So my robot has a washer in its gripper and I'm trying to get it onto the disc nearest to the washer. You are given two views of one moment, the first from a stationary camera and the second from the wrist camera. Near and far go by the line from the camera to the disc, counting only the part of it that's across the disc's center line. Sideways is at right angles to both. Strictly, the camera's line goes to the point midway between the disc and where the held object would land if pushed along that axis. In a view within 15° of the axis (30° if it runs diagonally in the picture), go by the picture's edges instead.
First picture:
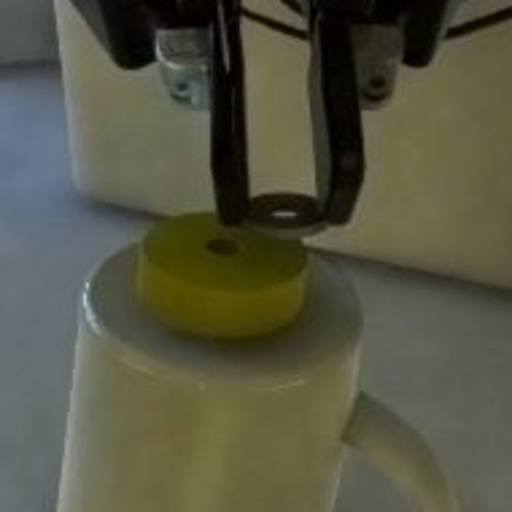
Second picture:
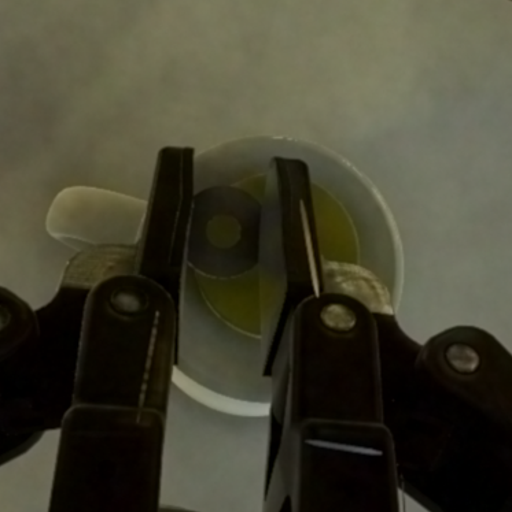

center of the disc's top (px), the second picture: (277, 253)
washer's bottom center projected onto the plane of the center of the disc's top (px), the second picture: (223, 239)
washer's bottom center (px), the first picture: (284, 218)
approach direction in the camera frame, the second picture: [0.10, 0.24, 0.96]
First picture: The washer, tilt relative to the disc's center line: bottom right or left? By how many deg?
5° right
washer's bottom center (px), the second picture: (222, 232)
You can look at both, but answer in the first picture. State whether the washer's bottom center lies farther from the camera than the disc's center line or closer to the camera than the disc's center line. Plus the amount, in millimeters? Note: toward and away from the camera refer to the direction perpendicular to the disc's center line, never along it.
1.5 mm closer
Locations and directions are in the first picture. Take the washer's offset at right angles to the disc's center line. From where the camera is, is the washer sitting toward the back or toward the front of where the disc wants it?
front
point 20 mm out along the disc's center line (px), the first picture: (231, 156)
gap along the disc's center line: 8.3 mm
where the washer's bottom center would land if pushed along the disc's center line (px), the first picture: (280, 255)
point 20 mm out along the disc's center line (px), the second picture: (283, 236)
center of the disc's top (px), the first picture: (224, 246)
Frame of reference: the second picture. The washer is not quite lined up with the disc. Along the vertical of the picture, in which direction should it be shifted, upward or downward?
Downward
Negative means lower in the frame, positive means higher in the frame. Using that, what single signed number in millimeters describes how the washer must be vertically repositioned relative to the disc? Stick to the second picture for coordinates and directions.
-3.2 mm
